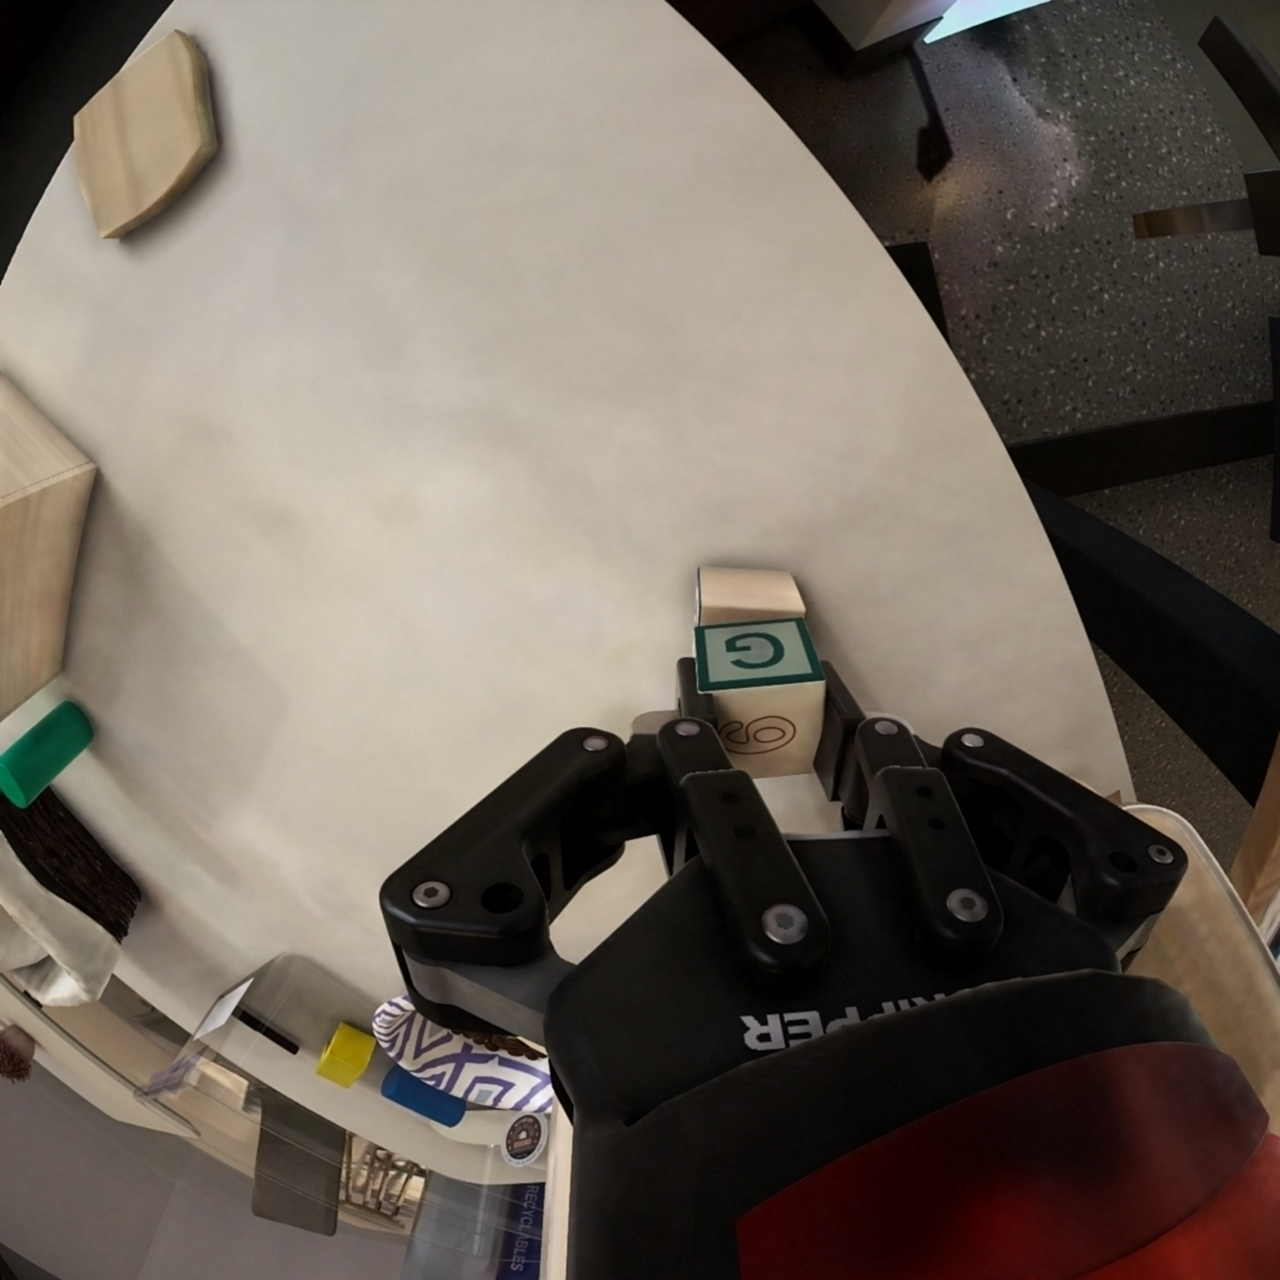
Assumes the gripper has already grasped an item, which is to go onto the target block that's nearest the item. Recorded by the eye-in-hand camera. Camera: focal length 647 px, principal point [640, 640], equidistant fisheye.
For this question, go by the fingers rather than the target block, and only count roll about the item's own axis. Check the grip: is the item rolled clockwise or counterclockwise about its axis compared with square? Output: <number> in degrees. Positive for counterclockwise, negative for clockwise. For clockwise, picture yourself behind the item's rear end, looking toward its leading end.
+9

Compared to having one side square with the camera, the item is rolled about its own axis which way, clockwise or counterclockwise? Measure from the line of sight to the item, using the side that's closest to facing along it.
Clockwise

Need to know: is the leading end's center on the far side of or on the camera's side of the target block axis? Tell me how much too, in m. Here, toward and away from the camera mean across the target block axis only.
Far side, 0.0020 m

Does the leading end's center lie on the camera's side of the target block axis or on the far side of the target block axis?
Far side

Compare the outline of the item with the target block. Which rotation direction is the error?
Counterclockwise

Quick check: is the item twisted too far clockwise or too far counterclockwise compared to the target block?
counterclockwise

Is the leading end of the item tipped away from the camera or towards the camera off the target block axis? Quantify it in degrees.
Towards, 4°

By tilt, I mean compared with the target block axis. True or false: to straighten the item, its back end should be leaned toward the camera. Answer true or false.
true

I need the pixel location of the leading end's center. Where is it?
[750, 666]

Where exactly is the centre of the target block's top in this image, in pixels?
[748, 655]

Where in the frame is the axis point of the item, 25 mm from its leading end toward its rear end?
[761, 722]

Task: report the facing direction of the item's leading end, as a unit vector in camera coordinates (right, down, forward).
[0.03, -0.52, 0.86]

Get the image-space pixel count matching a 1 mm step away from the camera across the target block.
3.1

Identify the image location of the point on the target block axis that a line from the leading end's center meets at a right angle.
[749, 660]

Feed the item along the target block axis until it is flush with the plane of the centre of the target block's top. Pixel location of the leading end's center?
[749, 661]
